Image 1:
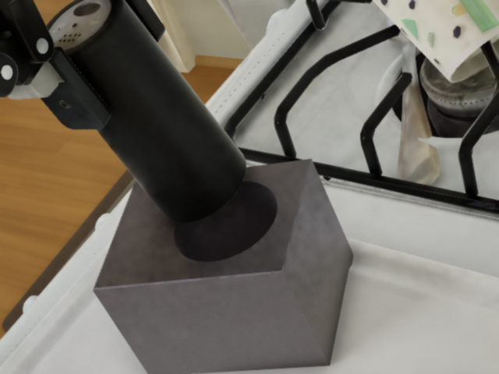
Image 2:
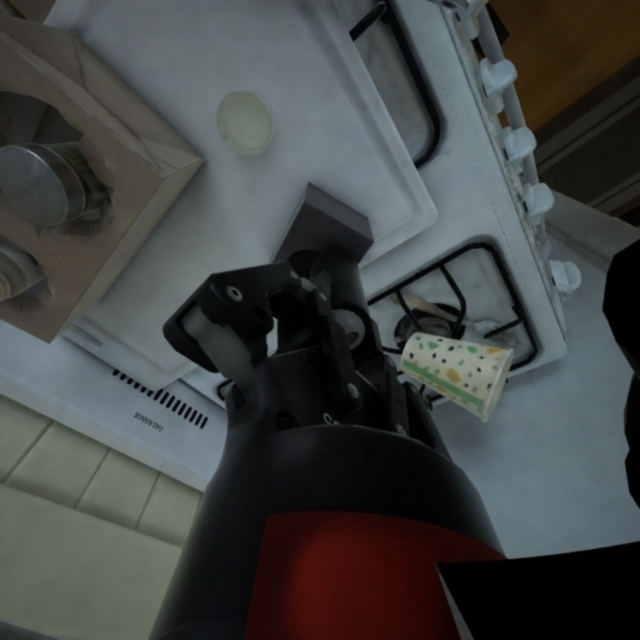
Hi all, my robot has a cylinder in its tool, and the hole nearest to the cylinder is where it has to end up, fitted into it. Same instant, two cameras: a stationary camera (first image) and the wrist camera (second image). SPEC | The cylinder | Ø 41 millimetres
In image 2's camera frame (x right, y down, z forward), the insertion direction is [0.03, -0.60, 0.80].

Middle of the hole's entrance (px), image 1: (225, 220)
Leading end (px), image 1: (203, 184)
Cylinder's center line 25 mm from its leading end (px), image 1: (172, 144)
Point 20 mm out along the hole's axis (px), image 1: (206, 184)
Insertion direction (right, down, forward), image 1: [0.35, 0.71, 0.62]
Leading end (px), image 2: (335, 274)
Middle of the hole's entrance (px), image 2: (308, 274)
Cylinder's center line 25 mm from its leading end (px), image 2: (335, 286)
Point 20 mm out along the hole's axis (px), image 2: (307, 286)
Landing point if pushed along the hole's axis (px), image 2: (334, 272)
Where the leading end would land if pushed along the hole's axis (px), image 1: (207, 191)

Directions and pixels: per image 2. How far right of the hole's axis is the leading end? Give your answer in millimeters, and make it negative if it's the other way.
+22.0

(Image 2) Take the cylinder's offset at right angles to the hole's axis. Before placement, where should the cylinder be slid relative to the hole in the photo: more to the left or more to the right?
It should be slid more to the left.

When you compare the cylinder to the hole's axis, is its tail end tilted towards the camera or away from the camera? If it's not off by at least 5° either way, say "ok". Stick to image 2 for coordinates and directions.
Towards

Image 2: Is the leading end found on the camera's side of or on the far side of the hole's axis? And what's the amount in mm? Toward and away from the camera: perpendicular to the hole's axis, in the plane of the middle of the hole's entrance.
3.0 mm to the camera's side

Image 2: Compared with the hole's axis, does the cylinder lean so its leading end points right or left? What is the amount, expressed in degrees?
0°

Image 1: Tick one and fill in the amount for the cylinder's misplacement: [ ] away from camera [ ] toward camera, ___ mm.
Away from camera, 22.2 mm

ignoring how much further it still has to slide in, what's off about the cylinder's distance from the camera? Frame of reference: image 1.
it's too far
